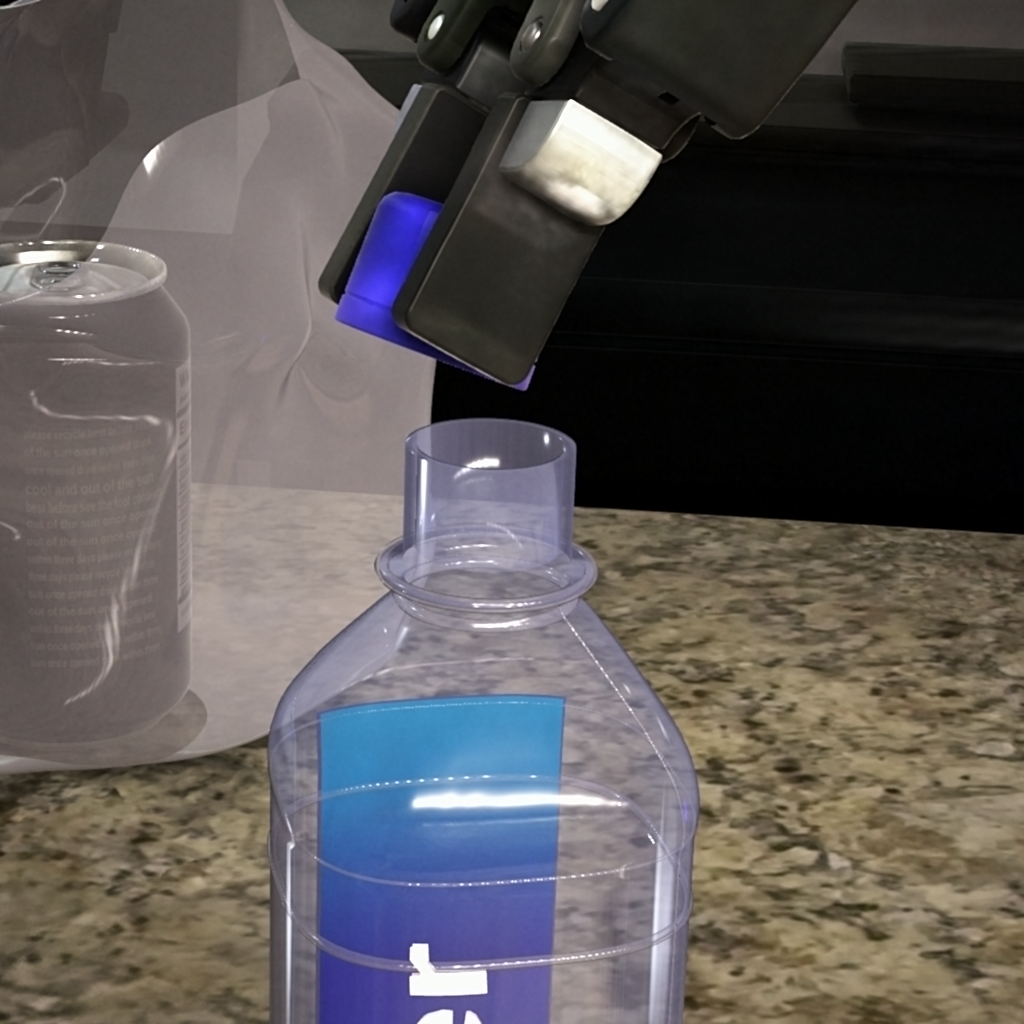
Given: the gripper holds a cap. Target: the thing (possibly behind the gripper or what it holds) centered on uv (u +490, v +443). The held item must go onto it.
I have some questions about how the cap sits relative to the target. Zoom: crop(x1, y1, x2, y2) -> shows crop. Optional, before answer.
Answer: crop(130, 150, 600, 620)
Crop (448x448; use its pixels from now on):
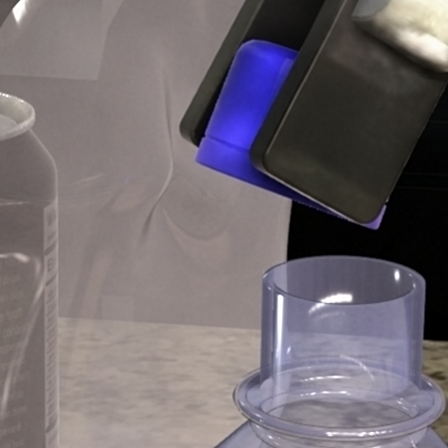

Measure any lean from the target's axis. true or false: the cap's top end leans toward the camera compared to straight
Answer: false

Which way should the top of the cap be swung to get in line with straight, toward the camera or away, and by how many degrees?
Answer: Toward the camera, 16°

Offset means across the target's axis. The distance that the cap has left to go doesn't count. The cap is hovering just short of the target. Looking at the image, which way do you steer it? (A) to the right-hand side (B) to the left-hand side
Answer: A

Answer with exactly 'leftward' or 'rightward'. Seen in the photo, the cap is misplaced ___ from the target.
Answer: leftward

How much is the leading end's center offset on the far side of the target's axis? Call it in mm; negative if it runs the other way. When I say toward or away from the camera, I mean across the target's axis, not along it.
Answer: +13.6

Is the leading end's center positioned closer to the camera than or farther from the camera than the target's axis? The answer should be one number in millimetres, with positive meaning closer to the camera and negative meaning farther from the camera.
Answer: -13.6

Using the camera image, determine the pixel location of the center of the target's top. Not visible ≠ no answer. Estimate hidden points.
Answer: (343, 280)

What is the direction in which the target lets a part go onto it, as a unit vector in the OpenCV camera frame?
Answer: [-0.04, 0.94, 0.35]

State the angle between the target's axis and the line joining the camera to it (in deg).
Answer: 71

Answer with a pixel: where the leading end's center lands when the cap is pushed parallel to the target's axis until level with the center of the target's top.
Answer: (284, 250)

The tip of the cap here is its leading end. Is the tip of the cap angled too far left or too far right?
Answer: Too far left
